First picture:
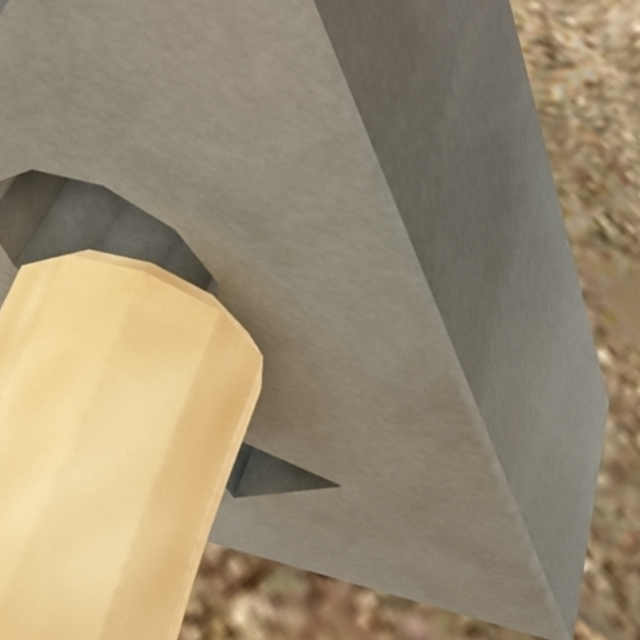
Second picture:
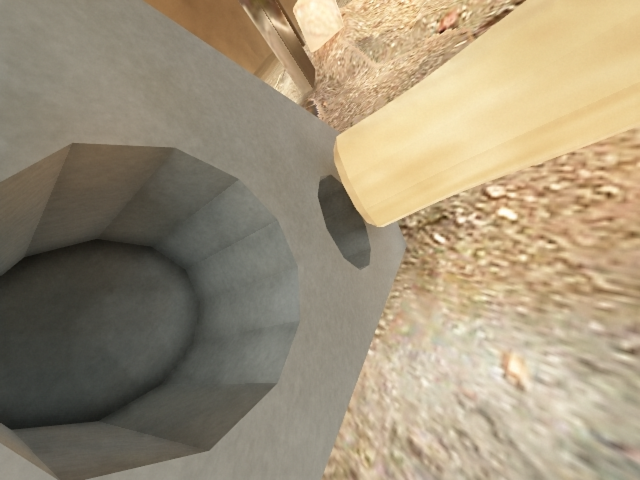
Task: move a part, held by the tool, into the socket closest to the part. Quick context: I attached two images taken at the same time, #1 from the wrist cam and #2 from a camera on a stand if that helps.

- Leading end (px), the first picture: [144, 315]
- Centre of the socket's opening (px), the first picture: [98, 262]
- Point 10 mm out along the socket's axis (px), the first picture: [63, 323]
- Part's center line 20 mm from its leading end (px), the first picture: [80, 467]
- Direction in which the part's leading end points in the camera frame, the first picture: [0.36, -0.77, 0.53]
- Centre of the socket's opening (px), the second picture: [347, 220]
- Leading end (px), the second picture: [354, 187]
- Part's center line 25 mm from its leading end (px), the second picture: [432, 144]
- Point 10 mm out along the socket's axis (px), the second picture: [375, 208]
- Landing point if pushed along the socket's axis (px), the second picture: [339, 195]
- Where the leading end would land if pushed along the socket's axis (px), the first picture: [164, 277]
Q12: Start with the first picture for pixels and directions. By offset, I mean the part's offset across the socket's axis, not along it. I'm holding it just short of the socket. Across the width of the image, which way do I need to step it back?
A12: To the left.
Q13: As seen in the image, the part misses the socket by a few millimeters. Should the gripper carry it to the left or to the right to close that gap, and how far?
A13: To the left, 8.4 mm
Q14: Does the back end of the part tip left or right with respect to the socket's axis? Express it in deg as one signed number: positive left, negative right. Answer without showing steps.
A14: -4
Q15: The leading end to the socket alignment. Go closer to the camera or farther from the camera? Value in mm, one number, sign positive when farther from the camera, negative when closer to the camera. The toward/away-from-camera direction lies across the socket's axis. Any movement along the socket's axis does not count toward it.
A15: 5.0
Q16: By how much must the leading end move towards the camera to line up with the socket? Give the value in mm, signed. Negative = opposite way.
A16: -5.0
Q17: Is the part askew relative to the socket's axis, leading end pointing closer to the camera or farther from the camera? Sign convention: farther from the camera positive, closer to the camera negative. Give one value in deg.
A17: -2
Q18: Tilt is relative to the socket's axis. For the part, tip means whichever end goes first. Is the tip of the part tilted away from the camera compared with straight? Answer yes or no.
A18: no
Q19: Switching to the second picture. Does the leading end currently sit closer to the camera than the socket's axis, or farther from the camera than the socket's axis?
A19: Farther
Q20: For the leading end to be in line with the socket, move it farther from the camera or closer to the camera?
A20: Closer
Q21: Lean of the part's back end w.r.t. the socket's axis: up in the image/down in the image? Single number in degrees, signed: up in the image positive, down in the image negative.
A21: 1
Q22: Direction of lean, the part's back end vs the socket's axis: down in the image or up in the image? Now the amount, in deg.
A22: 1° up
